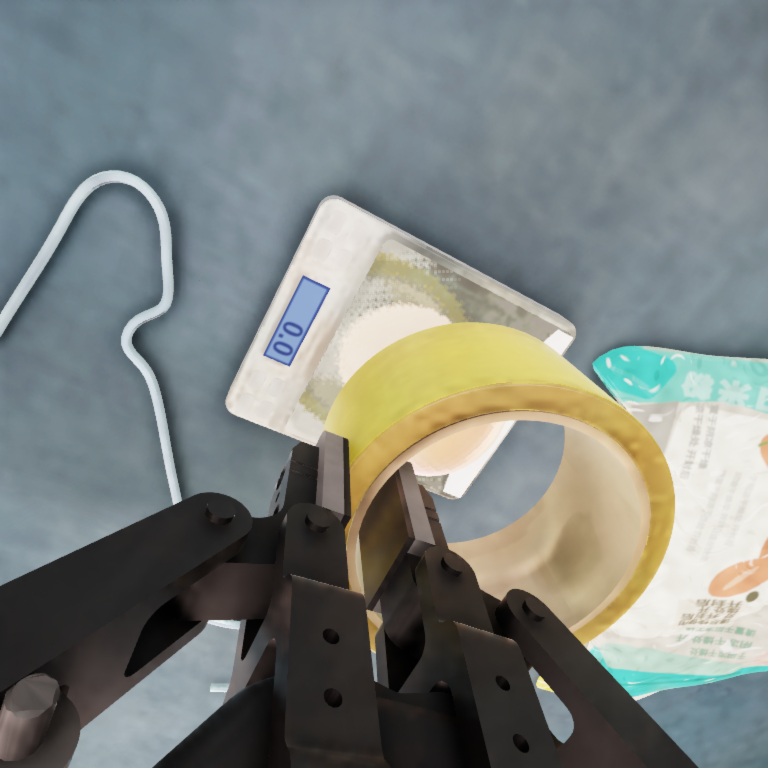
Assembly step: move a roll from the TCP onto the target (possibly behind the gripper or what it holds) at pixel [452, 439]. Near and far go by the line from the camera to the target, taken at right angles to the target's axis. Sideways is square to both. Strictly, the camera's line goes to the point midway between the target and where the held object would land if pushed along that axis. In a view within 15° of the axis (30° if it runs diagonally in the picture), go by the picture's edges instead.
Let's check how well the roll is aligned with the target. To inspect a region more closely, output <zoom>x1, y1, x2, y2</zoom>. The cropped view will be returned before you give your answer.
<zoom>260, 240, 650, 630</zoom>
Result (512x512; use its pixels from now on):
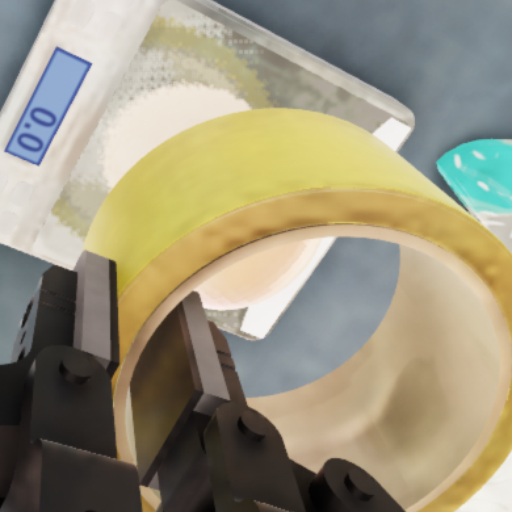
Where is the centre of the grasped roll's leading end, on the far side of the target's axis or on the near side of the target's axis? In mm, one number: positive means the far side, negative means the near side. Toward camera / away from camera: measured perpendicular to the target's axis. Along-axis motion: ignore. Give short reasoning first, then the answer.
Leading end at (260, 281), target at (252, 262)
Gap along the axis ≈ 1.0 mm
Pushed straight on, it lands at (259, 280)
Its miss has a component of 19.2 px to the far side
Scale that way ≈ 3.01 px/mm
Offset = 19.2 / 3.01 = 6.4 mm
Answer: 6.4
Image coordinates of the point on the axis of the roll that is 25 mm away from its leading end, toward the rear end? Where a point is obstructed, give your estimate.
(282, 333)
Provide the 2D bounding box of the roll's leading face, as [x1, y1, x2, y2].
[77, 107, 435, 425]
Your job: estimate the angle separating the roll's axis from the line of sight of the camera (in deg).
33
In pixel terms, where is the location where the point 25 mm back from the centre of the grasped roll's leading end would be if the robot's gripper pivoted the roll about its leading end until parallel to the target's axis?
(282, 334)
